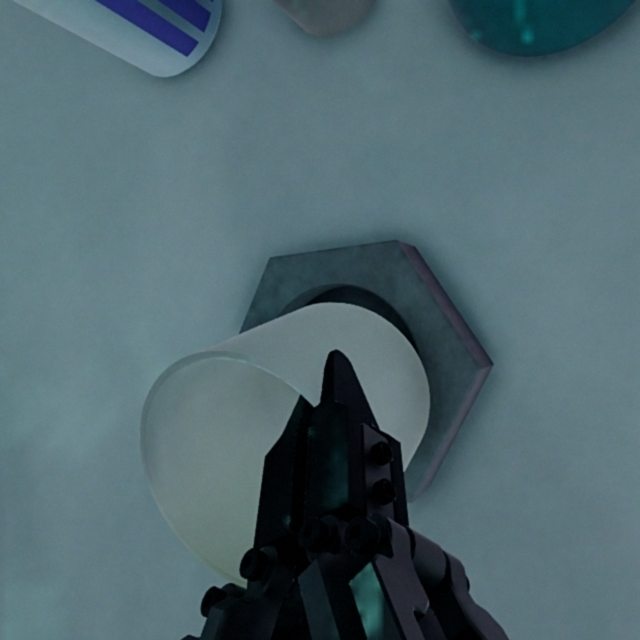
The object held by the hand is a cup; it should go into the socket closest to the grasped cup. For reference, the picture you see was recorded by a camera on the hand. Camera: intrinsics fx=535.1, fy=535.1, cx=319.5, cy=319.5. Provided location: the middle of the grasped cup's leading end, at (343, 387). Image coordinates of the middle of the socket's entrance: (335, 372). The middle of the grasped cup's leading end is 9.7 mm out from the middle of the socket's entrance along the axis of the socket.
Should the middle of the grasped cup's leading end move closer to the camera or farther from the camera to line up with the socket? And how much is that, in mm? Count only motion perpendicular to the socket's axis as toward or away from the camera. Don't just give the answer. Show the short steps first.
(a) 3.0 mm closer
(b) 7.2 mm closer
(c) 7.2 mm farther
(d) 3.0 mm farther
Leading end at (343, 387), socket at (335, 372)
Gap along the axis ≈ 9.7 mm
Pushed straight in, it lands at (353, 385)
Its miss has a component of 14.5 px closer to the camera
Scale that way ≈ 2.02 px/mm
Offset = 14.5 / 2.02 = 7.2 mm
So: c
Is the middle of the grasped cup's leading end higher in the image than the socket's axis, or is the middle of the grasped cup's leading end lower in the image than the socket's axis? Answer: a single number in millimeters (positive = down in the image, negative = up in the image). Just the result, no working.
+7.5
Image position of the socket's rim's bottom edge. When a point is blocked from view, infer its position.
(356, 460)
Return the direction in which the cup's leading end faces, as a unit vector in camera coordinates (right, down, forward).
[0.44, -0.25, 0.86]
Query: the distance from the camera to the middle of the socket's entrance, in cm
24.0 cm
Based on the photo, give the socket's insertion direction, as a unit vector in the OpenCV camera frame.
[0.47, -0.01, 0.88]
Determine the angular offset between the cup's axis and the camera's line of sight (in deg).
33 degrees
